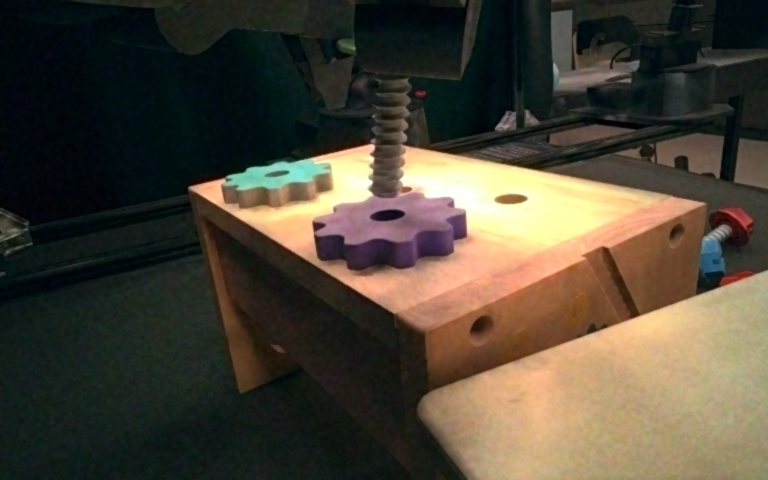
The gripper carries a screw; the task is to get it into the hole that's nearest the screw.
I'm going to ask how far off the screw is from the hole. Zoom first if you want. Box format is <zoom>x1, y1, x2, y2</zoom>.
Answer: <zoom>280, 80, 460, 260</zoom>
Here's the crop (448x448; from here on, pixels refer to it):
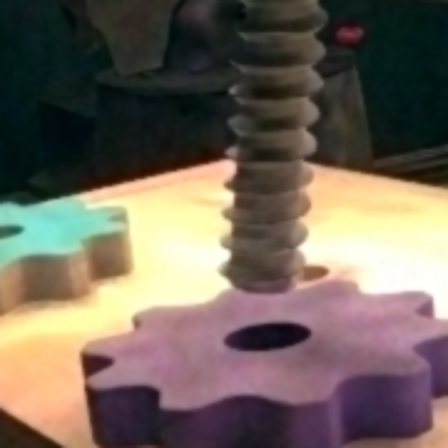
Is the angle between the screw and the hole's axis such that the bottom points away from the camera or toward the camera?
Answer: Away
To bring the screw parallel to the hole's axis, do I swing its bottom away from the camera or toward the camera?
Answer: Toward
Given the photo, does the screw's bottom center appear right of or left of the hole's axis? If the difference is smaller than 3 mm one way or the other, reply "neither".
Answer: neither
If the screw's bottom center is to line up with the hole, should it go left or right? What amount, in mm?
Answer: 1 mm right
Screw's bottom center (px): [257, 282]
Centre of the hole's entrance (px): [267, 335]
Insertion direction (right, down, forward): [0.10, 0.93, 0.36]
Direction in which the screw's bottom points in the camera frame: [-0.07, 0.89, 0.45]
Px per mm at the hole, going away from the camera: 2.3
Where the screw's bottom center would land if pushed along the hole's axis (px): [263, 337]
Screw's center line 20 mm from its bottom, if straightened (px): [241, 134]
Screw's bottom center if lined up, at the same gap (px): [261, 281]
